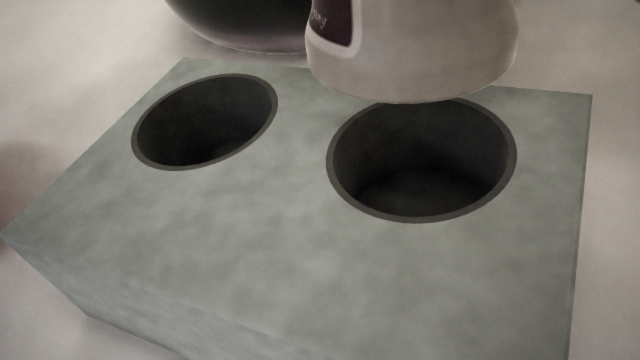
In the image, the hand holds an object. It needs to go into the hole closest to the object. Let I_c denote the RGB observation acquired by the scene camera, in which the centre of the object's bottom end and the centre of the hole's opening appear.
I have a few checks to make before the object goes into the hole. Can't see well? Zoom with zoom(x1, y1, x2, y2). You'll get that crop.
zoom(270, 0, 600, 330)
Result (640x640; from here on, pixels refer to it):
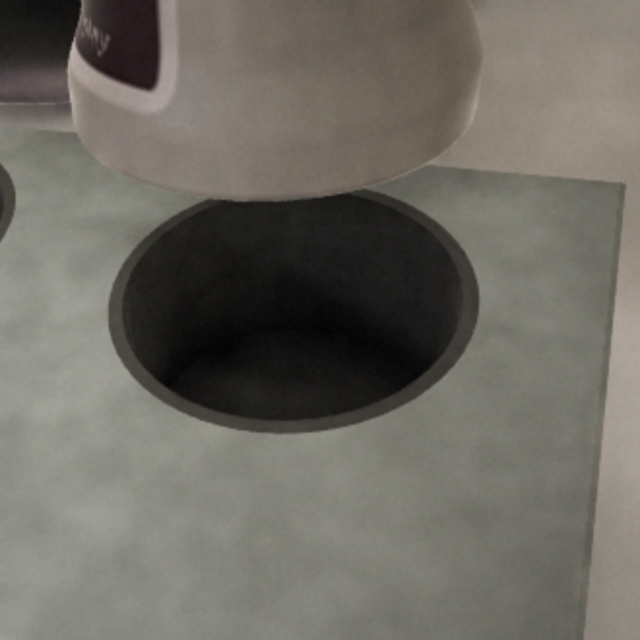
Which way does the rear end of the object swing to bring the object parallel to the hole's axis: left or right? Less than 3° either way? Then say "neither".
Left
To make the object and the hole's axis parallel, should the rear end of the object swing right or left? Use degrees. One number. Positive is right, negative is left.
-4
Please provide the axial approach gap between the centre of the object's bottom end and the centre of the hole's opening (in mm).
30.0 mm
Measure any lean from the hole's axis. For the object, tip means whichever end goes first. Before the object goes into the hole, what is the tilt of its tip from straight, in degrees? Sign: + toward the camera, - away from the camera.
+7°
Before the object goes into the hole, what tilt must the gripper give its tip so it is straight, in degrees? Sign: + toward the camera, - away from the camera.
-7°
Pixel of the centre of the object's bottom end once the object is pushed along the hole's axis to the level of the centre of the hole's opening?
(276, 292)
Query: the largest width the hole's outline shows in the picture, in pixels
341 px
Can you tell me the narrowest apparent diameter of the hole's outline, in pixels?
229 px
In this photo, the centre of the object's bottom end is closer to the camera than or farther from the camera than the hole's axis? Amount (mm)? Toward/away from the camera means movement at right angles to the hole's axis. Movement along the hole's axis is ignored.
Closer, 0.2 mm
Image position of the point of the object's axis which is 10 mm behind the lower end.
(269, 20)
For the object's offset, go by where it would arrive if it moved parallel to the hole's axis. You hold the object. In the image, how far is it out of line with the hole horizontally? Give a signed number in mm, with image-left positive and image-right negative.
+1.2 mm
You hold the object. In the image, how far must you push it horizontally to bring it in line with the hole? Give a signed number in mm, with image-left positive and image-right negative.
-1.2 mm
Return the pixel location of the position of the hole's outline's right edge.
(462, 280)
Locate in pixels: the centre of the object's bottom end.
(267, 105)
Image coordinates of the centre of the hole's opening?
(285, 290)
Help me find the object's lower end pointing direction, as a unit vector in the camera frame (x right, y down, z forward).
[0.10, 0.77, 0.63]
